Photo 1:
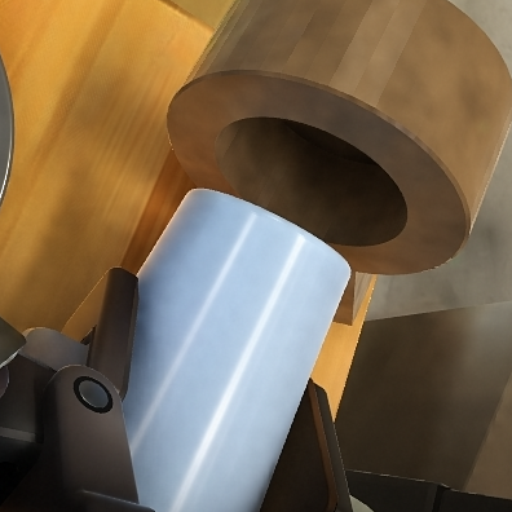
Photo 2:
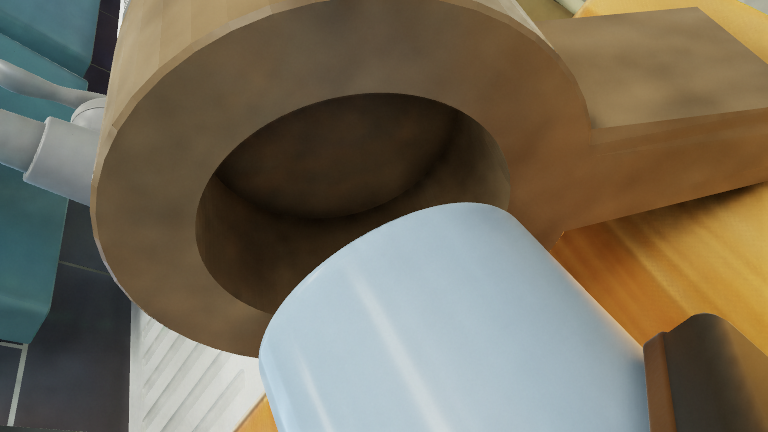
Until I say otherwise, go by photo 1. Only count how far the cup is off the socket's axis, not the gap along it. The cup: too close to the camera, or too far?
Too far
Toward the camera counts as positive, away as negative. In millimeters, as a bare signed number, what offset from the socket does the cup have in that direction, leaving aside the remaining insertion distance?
-3.4
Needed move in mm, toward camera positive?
3.4 mm
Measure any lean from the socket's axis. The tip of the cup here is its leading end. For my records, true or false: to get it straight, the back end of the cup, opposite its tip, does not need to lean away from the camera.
True
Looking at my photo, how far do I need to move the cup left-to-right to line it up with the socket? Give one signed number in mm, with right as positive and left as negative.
+2.8 mm
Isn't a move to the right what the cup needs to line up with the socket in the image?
Yes
